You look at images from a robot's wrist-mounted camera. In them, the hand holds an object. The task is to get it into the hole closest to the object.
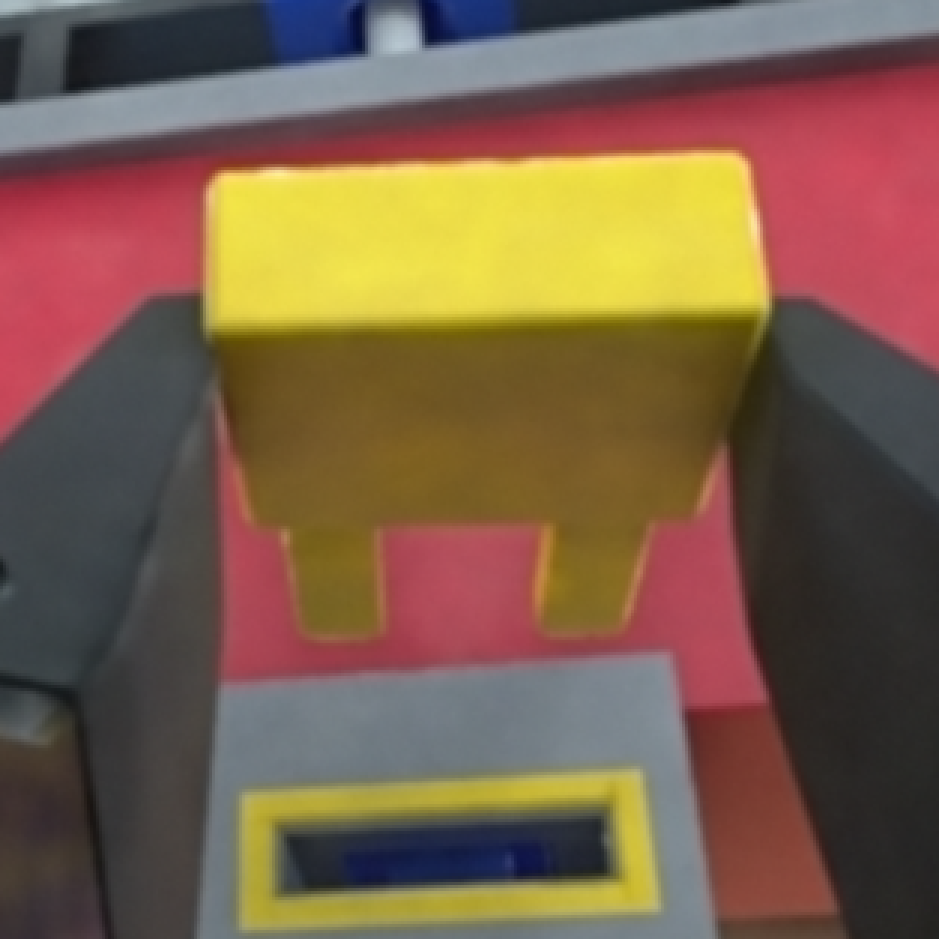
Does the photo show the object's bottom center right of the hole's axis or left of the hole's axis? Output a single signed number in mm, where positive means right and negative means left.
5.2
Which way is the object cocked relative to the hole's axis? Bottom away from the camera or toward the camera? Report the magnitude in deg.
Away, 9°
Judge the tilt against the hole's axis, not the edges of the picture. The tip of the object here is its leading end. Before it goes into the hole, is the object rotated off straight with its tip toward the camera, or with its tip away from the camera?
It's rotated with its tip away from the camera.
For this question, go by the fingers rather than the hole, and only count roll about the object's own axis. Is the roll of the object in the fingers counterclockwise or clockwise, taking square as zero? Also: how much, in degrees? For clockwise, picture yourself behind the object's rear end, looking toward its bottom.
Clockwise, 1°
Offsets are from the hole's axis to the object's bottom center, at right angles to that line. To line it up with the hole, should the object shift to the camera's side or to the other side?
the camera's side
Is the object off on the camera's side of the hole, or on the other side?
the other side
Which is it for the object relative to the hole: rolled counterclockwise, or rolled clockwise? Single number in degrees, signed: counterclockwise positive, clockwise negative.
-1
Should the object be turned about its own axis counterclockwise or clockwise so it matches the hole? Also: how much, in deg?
Counterclockwise, 1°
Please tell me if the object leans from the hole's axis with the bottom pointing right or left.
Left
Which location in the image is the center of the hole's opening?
(441, 849)
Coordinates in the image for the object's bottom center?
(458, 628)
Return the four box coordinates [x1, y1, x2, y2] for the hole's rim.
[273, 801, 621, 897]
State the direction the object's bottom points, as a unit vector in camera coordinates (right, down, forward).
[0.12, 0.50, 0.86]
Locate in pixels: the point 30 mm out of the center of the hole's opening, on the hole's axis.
(401, 685)
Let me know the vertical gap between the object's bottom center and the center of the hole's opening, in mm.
10.8 mm
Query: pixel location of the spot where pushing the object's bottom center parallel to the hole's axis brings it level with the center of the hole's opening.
(469, 686)
